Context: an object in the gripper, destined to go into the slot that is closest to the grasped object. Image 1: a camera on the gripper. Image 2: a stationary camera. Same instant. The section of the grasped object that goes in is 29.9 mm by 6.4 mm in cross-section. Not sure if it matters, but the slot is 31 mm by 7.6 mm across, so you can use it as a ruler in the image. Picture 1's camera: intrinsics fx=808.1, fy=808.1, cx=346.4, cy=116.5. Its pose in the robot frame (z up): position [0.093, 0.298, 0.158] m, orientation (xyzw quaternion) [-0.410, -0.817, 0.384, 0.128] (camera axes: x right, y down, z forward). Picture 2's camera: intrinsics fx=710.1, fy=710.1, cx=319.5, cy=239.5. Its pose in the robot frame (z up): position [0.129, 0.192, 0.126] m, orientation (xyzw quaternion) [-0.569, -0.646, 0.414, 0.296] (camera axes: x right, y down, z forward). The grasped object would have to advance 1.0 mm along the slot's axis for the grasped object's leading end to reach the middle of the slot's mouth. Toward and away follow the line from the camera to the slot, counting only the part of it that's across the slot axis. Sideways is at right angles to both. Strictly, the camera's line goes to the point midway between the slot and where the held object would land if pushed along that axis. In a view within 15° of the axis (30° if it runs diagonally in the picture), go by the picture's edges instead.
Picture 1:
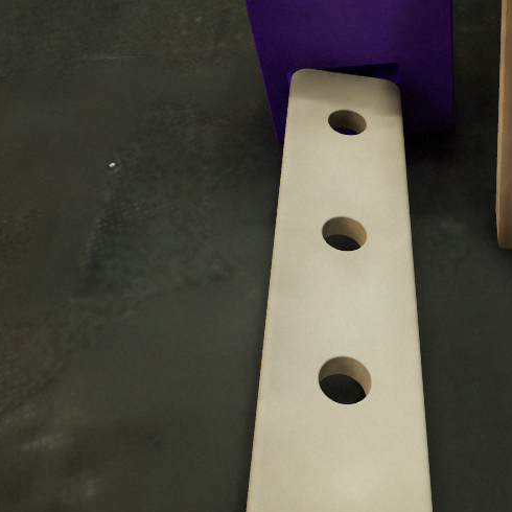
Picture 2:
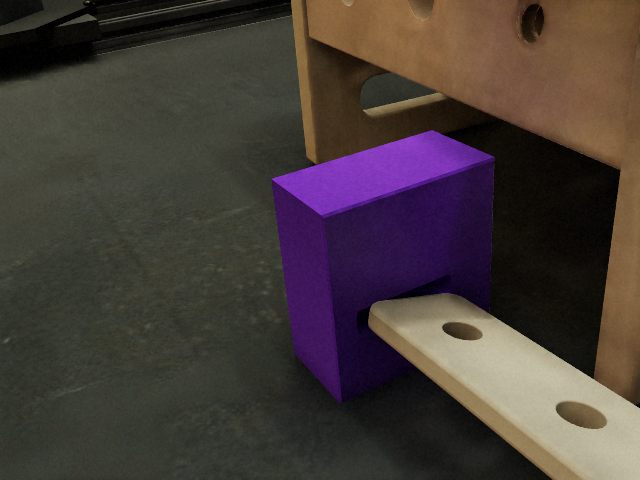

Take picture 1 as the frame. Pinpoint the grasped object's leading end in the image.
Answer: (344, 80)

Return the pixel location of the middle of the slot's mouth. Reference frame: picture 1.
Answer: (344, 77)

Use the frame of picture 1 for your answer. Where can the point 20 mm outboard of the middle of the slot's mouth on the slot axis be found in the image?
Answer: (344, 127)

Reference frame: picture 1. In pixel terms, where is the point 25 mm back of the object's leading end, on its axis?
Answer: (343, 140)

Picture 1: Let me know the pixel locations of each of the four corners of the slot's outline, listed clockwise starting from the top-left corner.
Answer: (286, 71), (399, 62), (400, 83), (290, 92)

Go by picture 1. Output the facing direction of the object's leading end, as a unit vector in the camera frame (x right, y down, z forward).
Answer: [0.01, -0.64, 0.77]

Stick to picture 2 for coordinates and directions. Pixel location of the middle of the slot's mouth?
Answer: (405, 303)

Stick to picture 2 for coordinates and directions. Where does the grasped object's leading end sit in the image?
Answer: (407, 306)

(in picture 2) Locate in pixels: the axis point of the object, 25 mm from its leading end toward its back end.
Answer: (467, 349)

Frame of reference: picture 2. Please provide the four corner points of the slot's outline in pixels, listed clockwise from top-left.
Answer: (356, 312), (451, 273), (451, 296), (358, 335)

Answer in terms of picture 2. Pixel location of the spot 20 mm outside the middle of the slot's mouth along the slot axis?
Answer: (452, 340)

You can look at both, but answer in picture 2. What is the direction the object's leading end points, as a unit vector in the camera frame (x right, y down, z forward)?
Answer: [-0.48, -0.34, 0.81]

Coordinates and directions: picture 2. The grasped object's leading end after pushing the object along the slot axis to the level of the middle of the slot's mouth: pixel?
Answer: (405, 304)

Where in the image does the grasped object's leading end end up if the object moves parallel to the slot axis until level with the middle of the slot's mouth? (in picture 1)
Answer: (344, 78)

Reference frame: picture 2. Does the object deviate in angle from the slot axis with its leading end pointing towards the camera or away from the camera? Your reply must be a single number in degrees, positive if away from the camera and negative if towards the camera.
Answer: 2.4

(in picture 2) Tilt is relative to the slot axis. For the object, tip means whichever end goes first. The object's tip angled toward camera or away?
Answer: away

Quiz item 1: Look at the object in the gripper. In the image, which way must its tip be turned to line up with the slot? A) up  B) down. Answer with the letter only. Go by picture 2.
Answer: A

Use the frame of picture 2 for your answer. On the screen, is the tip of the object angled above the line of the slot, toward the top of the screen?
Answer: No

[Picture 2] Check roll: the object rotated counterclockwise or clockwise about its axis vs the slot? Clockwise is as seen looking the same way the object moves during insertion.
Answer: Clockwise
